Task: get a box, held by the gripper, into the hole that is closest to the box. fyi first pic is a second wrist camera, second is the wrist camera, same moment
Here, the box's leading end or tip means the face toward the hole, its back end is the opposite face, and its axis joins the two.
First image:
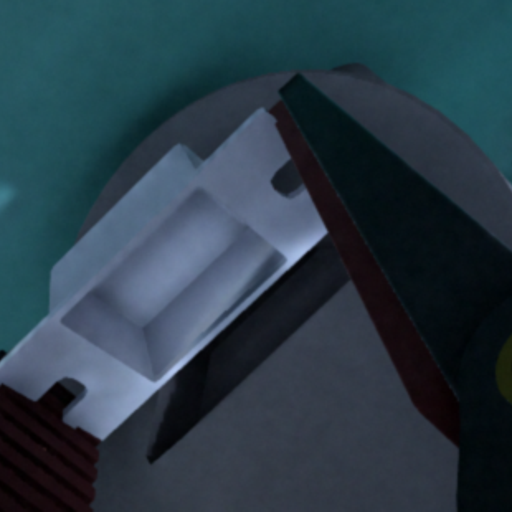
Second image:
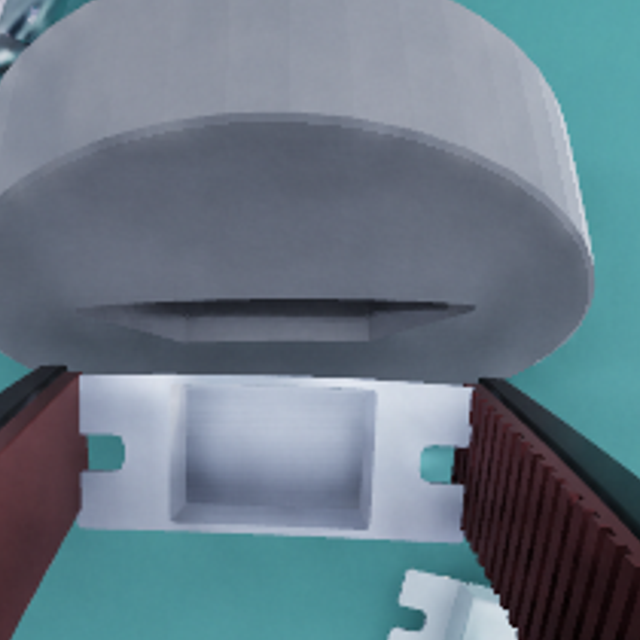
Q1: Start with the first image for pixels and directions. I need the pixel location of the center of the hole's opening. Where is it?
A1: (247, 319)

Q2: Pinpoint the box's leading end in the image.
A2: (217, 302)

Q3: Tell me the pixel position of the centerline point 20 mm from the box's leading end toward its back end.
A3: (135, 239)

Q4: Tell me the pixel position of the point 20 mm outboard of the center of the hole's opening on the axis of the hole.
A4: (184, 297)

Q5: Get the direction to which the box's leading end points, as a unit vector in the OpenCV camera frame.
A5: [0.70, 0.62, 0.36]

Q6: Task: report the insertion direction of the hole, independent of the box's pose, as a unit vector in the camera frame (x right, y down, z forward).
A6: [0.59, 0.38, 0.71]

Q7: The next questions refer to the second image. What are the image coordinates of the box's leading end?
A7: (274, 373)

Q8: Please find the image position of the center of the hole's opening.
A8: (274, 321)

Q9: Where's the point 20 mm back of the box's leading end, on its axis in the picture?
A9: (271, 494)

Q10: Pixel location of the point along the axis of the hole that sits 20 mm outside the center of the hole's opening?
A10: (273, 438)

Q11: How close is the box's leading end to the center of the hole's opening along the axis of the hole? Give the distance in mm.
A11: 8 mm

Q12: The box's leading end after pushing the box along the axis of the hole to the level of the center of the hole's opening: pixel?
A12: (275, 325)

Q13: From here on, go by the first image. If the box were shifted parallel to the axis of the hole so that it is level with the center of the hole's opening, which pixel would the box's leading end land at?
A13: (242, 311)

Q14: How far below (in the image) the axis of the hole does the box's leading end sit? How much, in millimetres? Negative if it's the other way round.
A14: -1

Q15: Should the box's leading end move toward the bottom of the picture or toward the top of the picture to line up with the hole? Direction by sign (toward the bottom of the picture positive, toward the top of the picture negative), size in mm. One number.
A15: 1

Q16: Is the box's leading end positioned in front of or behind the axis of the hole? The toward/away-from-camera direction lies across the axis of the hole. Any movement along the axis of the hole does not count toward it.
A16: Behind

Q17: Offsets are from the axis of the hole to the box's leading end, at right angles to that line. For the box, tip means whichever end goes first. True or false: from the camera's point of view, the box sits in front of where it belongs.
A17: False

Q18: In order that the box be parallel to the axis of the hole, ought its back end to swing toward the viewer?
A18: Yes

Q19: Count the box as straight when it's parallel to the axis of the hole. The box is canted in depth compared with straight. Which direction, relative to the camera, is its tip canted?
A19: Toward the camera

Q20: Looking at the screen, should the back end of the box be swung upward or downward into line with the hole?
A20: downward

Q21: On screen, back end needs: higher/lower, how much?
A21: Lower, 15°
